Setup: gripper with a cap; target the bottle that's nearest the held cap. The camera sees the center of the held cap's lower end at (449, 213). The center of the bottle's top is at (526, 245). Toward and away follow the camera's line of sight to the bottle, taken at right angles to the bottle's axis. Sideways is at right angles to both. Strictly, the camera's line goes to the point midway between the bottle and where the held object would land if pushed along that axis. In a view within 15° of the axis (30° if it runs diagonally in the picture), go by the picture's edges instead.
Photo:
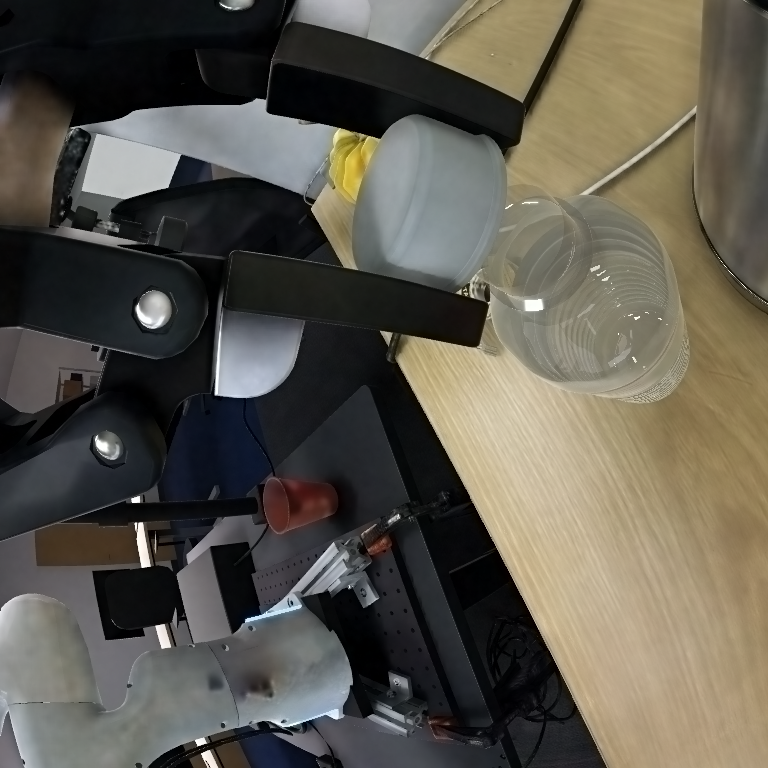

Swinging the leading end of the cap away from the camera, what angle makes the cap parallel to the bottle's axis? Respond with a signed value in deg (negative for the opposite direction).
14
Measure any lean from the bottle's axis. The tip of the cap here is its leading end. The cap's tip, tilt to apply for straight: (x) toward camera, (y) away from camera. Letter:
y
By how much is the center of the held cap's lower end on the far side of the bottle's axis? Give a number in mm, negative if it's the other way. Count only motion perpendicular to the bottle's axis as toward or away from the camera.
-6.3
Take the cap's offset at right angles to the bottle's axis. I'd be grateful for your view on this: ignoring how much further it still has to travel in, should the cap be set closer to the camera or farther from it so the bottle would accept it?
farther
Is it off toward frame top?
No
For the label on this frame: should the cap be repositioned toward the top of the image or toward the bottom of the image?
Top
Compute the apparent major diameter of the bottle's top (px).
104 px
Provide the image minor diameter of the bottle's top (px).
89 px
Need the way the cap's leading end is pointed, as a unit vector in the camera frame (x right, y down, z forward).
[0.91, 0.07, 0.41]
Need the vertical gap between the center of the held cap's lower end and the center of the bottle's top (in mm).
32.4 mm
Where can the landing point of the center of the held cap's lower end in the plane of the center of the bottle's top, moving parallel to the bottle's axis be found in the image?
(535, 271)
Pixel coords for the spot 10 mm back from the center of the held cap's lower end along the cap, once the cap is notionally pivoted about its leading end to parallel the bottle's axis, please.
(406, 188)
